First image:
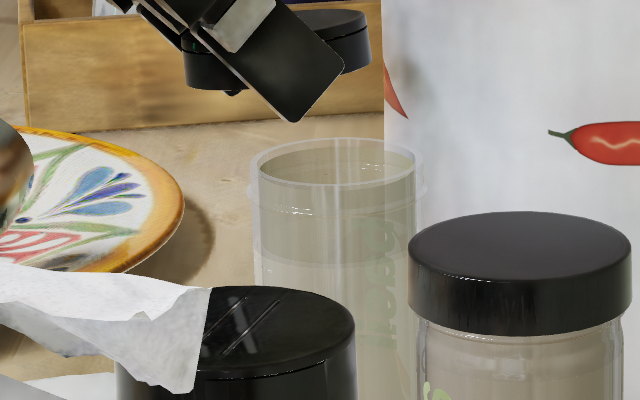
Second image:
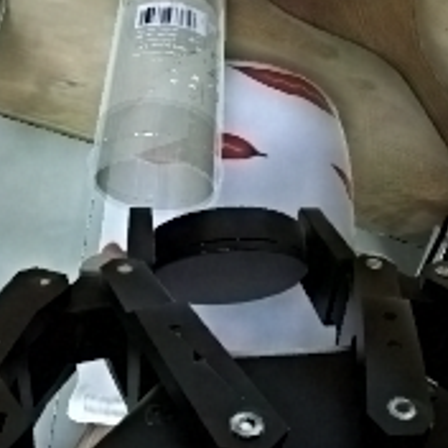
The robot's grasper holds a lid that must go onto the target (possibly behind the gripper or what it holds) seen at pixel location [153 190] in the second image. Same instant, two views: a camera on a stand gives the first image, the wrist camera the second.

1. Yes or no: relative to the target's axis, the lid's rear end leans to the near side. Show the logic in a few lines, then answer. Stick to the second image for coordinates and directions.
If it were straight, the lid would be seen about 69° from end-on
It's seen about 67° from end-on
Its rear end leans 69 - 67 = 2° to the near side, so its leading end points to the far side
Final answer: Yes
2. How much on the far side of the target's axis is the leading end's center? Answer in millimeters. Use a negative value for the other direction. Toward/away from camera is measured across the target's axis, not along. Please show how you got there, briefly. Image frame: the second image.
The second image: leading end at (224, 243), target at (153, 190)
The first image: leading end at (279, 71), target at (336, 160)
Let g be the gap along the axis, d the offset away from the second image's camera, and s the offset to the right in the second image
s ≈ 25.1 mm
In the second image it looks 14.2 mm out along the axis: 0.9 g + 0.44 d - 0.03 s = 14.2
In the first image it looks -14.8 mm across the axis (right is positive): 0.92 d - 0.38 s = -14.8
Solving: g = 19.4 mm, d = -5.7 mm
Final answer: -5.7
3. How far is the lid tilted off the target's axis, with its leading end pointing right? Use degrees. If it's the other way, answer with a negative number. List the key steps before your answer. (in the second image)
Leading end at (224, 243)
10 mm back along its center line: (226, 272)
If it were straight, that would be at (222, 273)
The difference has a component of 3.7 px right
At about 3.19 px/mm, that's 3.7 / 3.19 = 1.2 mm
Its rear end leans asin(1.2 / 10) = 7° that way, so its leading end points left
Final answer: -7
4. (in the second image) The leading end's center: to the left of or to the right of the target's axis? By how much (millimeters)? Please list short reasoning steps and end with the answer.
Leading end at (224, 243), target at (153, 190)
Gap along the axis ≈ 19.6 mm
Pushed straight on, it lands at (227, 188)
Its miss has a component of 73.7 px right
Scale that way ≈ 2.94 px/mm
Offset = 73.7 / 2.94 = 25.1 mm
Final answer: Right, 25.1 mm
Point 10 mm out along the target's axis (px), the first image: (335, 124)
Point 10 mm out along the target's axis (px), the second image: (150, 216)
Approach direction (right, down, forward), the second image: [0.13, -0.87, 0.47]
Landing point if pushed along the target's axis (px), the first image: (281, 141)
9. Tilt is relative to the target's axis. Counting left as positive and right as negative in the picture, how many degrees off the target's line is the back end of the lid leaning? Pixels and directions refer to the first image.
5°
